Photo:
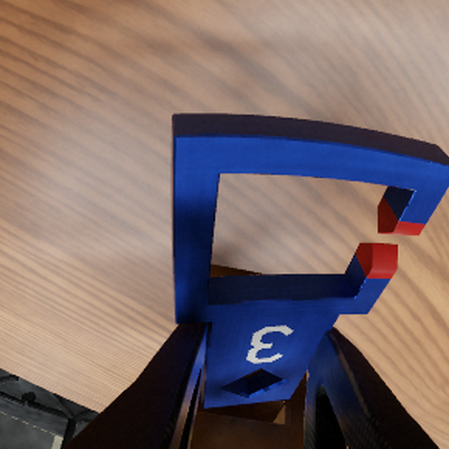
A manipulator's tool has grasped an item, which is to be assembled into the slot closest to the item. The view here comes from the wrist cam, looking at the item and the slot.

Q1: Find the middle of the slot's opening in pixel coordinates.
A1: (240, 406)
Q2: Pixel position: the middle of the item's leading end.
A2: (245, 393)
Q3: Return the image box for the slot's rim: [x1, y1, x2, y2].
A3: [193, 387, 285, 424]
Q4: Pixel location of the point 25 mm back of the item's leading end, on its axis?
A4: (258, 354)
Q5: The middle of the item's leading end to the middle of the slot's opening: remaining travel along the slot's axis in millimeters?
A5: 2.5 mm
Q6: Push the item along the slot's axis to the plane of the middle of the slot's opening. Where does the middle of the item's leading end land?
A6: (244, 397)
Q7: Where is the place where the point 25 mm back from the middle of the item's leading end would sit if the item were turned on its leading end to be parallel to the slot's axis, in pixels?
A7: (262, 349)
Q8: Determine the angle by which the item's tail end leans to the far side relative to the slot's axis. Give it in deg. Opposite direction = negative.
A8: -4.3
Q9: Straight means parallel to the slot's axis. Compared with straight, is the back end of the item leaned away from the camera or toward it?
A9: Toward the camera
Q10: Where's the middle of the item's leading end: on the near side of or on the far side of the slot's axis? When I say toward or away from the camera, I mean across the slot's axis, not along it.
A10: far side
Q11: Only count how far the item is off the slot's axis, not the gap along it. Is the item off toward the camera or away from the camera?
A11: away from the camera
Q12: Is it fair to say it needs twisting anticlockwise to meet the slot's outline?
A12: No
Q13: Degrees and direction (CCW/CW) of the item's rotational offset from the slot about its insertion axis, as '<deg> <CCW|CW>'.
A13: 15.3 CCW
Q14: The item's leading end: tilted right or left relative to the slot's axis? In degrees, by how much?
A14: 1.2° right
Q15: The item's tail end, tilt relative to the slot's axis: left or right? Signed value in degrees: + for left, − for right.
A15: 1.2
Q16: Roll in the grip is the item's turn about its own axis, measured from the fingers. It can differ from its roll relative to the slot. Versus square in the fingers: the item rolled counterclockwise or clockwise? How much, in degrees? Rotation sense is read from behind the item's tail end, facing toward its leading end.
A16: 14.5° counterclockwise
